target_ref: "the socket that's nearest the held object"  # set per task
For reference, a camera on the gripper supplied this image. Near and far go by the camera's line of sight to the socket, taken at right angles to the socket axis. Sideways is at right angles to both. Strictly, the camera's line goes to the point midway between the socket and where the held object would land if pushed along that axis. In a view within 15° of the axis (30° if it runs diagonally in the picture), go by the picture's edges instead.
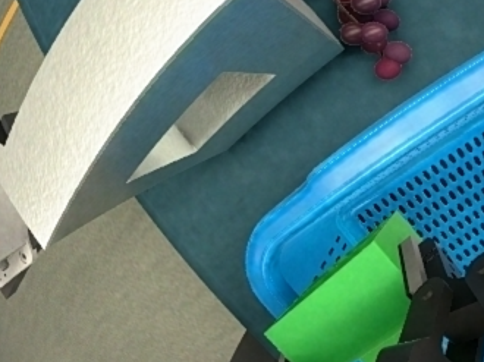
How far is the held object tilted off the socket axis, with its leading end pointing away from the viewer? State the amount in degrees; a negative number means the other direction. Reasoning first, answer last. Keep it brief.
If it were straight, the held object would be seen about 107° from end-on
It's seen about 93° from end-on
Its rear end leans 107 - 93 = 14° toward the viewer, so its leading end points away from the viewer
Answer: 14
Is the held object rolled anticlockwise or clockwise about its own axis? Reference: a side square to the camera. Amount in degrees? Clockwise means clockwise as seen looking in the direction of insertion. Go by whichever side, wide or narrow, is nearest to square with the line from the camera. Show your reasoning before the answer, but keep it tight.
Across its leading end, its midline runs from [291, 303] to [387, 222]
Square to the camera, that would run from [285, 311] to [387, 220]
So it's rolled about 24° anticlockwise
Answer: anticlockwise, 24°
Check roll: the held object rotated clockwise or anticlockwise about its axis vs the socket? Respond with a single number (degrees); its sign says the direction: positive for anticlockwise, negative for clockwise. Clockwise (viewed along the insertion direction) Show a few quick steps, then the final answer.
Across its leading end, its midline runs from [291, 303] to [387, 222]
Matched to the socket, that would run from [291, 304] to [387, 222]
So it's rolled about 0°
Answer: 0
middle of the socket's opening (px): [205, 121]
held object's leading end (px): [336, 266]
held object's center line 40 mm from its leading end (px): [394, 330]
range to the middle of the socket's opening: 17.5 cm
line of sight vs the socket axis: 76°
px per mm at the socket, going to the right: 2.2
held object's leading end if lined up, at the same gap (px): [326, 264]
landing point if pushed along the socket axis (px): [206, 112]
